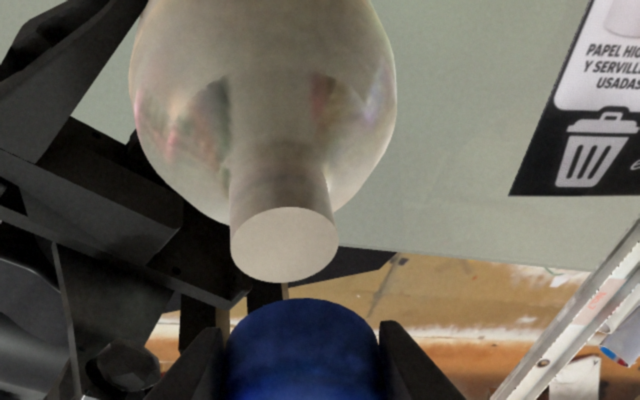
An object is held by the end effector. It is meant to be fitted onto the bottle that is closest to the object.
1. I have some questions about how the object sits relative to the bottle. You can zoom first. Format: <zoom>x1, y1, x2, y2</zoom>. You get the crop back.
<zoom>140, 70, 460, 390</zoom>
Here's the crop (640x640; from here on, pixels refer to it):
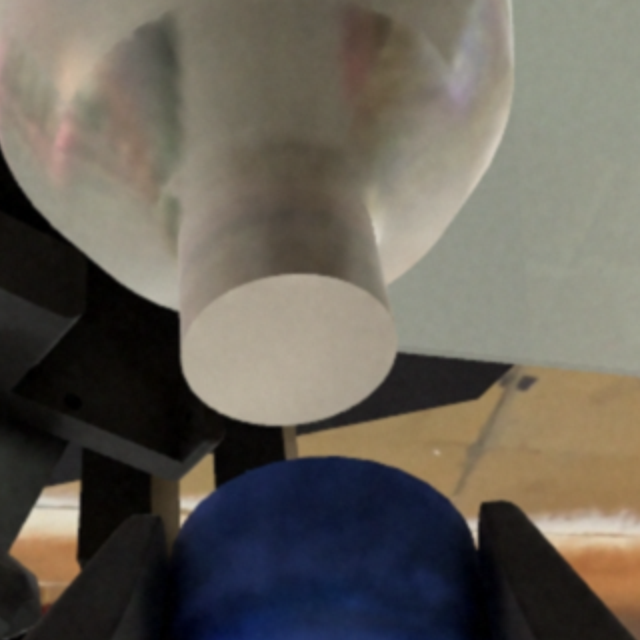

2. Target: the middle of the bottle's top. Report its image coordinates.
[290, 354]

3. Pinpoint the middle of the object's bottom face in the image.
[324, 574]

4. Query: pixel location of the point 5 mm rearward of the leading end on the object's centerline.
[325, 616]

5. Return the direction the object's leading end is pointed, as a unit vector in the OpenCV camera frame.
[-0.04, -0.51, 0.86]

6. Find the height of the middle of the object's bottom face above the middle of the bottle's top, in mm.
29.6 mm

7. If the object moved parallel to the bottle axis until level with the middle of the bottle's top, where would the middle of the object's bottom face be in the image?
[295, 343]

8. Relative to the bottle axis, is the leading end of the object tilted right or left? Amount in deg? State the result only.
Right, 5°

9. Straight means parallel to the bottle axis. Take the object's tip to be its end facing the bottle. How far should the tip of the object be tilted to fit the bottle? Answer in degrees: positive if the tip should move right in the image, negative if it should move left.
-5°

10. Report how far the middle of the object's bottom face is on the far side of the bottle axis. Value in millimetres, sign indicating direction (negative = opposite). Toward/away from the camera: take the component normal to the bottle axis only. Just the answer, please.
-1.7

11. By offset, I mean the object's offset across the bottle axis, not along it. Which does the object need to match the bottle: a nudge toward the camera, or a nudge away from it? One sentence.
It needs a nudge away from the camera.

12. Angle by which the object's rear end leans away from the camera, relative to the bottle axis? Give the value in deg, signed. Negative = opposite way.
-11

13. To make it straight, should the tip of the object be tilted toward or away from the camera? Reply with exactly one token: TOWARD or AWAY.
TOWARD

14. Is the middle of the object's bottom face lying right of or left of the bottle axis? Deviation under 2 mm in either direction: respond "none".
none

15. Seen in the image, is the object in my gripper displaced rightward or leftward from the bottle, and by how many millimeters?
Rightward, 0.7 mm
